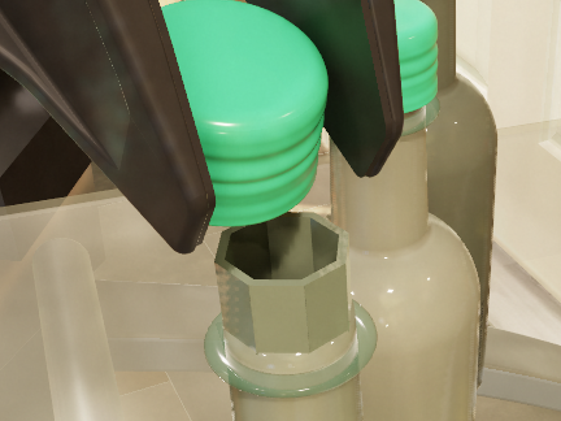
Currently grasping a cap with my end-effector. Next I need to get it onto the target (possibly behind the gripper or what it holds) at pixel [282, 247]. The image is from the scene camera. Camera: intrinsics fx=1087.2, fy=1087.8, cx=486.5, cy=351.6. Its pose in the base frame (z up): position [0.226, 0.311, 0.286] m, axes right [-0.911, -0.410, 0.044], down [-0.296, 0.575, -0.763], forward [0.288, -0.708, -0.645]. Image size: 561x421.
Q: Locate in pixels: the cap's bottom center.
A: (219, 156)
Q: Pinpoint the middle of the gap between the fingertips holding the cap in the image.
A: (302, 186)
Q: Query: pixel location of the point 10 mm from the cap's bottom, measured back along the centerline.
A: (223, 98)
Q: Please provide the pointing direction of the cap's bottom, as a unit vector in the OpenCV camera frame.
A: [-0.23, 0.59, 0.77]
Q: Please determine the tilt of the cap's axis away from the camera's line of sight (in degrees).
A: 46.1
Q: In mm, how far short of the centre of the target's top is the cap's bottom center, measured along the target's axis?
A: 18.4 mm
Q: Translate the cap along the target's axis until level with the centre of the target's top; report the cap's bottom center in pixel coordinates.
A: (234, 269)
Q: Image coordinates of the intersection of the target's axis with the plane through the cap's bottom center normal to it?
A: (272, 136)
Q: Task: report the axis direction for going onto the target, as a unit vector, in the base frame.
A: [0.00, 0.00, -1.00]
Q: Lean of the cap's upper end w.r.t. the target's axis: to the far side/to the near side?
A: Near side
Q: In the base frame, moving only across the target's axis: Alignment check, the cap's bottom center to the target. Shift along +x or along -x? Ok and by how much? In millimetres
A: 3.1 mm -x
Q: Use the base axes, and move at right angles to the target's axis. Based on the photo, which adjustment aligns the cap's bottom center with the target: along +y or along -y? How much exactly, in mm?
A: 7.8 mm -y
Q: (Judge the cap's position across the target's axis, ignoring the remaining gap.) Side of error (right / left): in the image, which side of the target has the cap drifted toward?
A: Left
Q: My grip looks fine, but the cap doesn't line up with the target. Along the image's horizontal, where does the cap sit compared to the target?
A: To the left of it.
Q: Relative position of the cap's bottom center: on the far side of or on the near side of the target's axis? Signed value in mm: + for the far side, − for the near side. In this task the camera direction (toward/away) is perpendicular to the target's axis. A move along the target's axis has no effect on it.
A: -4.4
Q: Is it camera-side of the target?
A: Yes.
